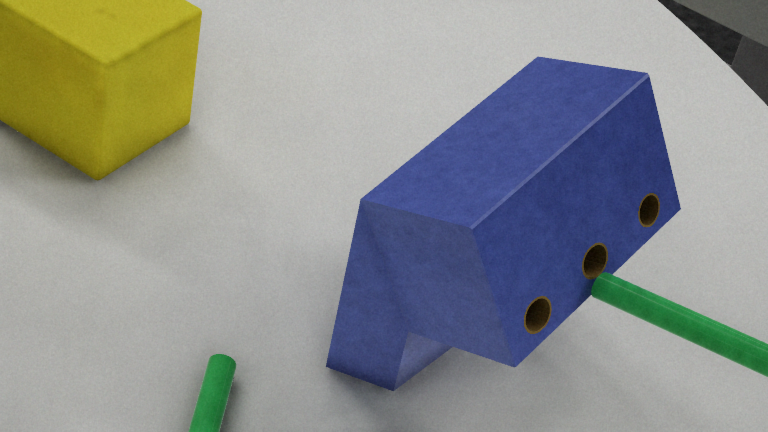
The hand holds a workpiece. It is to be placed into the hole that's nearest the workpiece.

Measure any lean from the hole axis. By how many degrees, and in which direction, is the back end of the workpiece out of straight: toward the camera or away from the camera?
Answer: 6.5°, away from the camera
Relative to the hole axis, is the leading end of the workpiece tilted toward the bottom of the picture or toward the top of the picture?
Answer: Up
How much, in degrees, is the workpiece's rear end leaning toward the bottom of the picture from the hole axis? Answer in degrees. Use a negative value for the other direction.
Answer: +8.5
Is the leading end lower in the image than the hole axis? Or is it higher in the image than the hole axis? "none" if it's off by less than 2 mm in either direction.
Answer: Lower
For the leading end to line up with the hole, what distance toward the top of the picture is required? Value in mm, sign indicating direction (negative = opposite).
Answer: +6.3
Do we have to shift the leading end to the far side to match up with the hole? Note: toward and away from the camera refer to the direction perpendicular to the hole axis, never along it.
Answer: No
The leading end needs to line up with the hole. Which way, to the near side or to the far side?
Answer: Near side
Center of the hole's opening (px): (595, 261)
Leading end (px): (600, 285)
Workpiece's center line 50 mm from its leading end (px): (748, 353)
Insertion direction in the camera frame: [-0.69, -0.18, 0.70]
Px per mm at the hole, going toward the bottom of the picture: 3.5
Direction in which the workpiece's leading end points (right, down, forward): [-0.71, -0.34, 0.61]
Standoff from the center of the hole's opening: 2.5 mm
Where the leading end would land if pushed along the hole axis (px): (593, 283)
